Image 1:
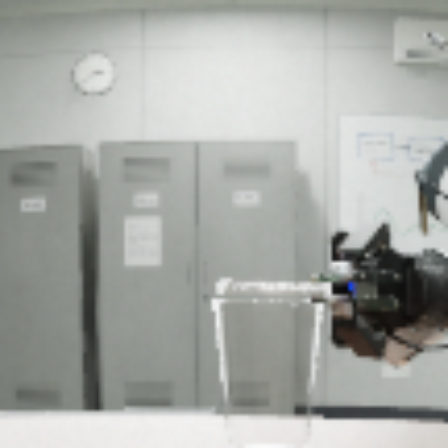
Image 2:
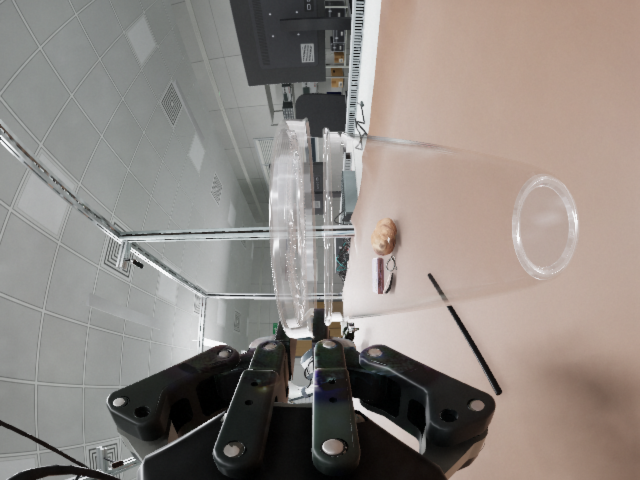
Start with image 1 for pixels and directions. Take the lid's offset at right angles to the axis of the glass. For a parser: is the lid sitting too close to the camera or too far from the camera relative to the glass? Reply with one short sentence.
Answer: It is too far from the camera.
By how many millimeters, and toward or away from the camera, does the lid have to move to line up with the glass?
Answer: 10 mm toward the camera.
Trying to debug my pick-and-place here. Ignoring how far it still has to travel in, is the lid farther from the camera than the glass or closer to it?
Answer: Farther
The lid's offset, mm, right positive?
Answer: 5 mm
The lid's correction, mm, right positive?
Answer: -5 mm
